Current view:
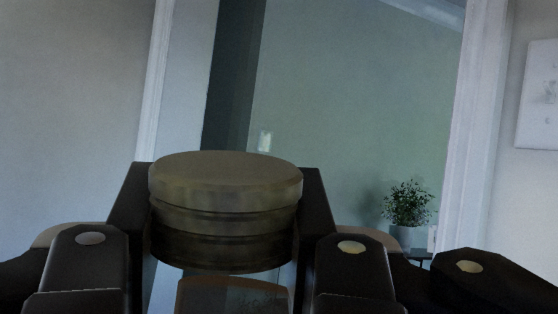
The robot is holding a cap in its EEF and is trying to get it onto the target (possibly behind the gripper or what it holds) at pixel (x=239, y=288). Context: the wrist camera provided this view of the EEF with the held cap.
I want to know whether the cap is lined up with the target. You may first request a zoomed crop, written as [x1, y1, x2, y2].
[50, 34, 330, 314]
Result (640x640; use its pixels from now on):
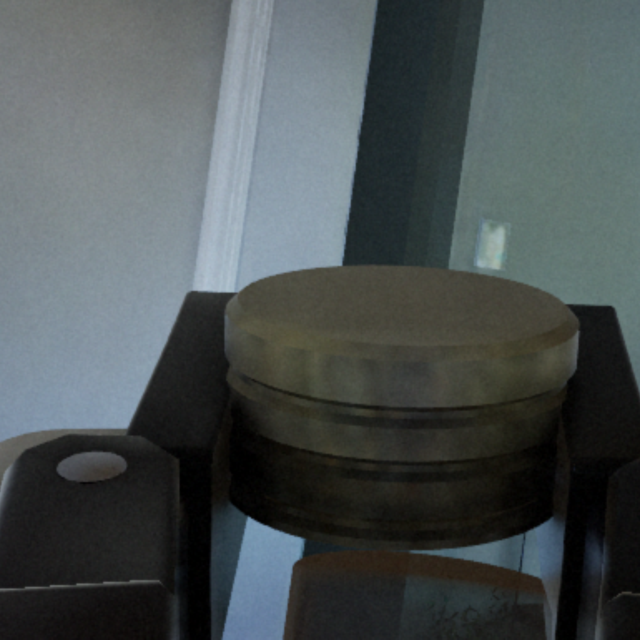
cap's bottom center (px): (396, 482)
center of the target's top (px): (434, 582)
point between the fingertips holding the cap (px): (401, 391)
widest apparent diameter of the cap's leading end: 343 px
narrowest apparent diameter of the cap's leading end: 126 px
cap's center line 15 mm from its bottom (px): (404, 322)
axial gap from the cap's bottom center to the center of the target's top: 0.78 cm
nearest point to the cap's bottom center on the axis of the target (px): (446, 494)

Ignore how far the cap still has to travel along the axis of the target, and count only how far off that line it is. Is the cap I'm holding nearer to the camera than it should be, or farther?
It's farther than it should be.

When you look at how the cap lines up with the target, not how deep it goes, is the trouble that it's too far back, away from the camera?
Yes

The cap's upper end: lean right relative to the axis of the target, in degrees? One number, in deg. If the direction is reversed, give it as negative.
-4

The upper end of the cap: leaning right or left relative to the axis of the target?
left

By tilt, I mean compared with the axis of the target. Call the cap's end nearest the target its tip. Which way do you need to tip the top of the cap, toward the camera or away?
away

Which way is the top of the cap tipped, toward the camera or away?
toward

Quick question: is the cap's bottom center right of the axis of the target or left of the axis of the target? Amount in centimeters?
left, 0.45 cm

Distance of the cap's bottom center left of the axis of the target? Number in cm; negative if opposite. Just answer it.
0.45
